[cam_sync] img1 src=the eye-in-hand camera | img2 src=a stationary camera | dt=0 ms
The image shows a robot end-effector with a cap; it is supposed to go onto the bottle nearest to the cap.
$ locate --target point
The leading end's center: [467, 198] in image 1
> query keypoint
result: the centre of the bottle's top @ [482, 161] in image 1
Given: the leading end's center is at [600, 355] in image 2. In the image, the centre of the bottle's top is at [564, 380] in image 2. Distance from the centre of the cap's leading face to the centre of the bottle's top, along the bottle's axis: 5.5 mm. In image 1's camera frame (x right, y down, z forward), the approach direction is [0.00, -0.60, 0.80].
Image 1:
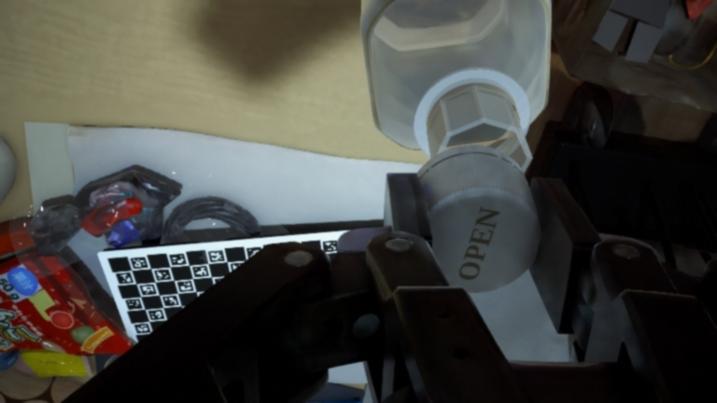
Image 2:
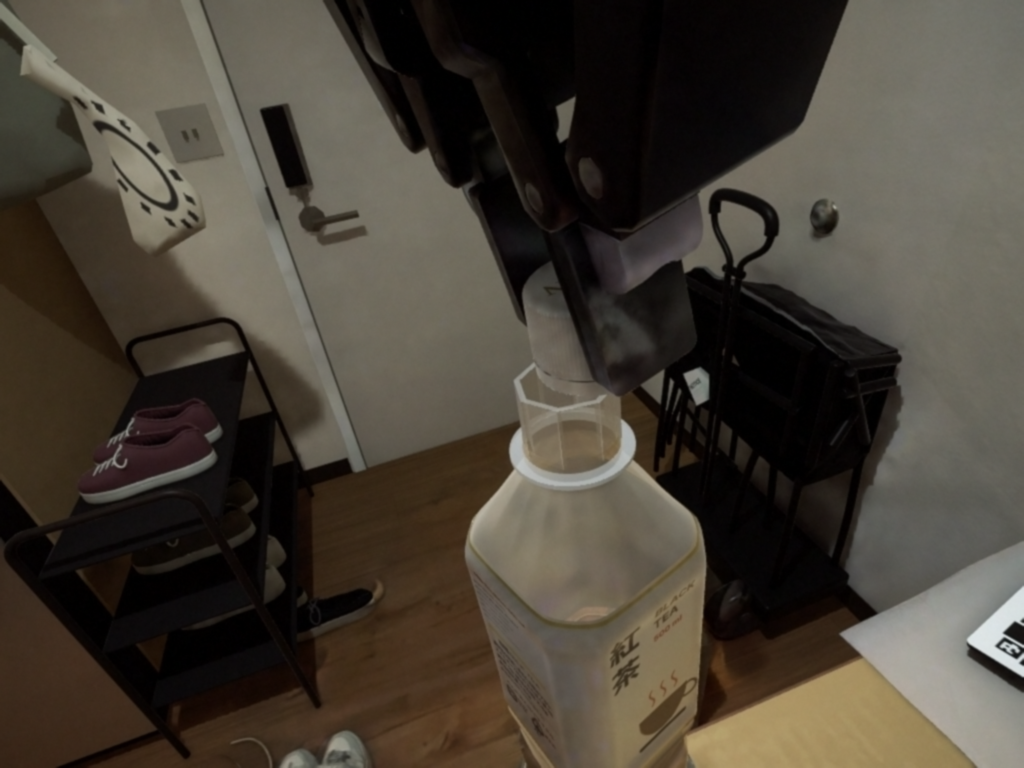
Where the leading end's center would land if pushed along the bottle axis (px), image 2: [601, 375]
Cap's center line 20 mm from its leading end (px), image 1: [478, 241]
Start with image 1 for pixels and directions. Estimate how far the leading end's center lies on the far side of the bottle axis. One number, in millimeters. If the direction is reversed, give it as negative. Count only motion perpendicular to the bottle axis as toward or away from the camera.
6.6
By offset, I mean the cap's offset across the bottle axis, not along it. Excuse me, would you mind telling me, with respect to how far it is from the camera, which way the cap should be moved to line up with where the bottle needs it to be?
Nearer the camera
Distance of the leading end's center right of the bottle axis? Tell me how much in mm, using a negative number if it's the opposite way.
-6.0
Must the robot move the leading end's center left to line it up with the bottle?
No
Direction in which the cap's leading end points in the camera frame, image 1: [0.01, -0.50, 0.86]
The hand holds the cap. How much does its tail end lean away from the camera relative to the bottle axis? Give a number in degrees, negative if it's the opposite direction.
-7
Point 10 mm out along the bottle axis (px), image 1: [488, 183]
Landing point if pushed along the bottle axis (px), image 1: [464, 186]
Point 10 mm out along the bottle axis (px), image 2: [561, 344]
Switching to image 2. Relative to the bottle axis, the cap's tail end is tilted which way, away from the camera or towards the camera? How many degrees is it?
Towards, 4°
